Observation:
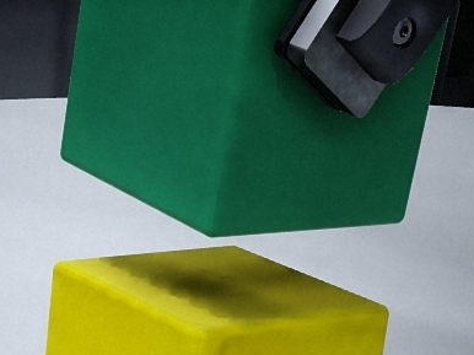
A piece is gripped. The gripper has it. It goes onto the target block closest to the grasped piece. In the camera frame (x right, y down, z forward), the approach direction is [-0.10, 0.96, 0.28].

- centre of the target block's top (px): (219, 282)
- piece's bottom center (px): (228, 192)
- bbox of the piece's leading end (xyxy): [55, 153, 406, 241]
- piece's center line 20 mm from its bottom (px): (246, 93)
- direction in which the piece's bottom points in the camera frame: [-0.14, 0.93, 0.33]
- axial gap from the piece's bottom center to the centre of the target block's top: 18 mm
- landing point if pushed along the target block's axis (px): (217, 282)
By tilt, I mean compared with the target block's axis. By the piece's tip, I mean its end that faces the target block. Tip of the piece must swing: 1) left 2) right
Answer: 2
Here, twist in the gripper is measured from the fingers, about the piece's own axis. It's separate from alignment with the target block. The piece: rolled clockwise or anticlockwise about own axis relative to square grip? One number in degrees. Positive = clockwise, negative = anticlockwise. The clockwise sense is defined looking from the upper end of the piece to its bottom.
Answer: 1
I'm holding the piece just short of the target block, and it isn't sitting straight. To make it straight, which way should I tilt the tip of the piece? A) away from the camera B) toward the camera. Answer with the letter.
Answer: B
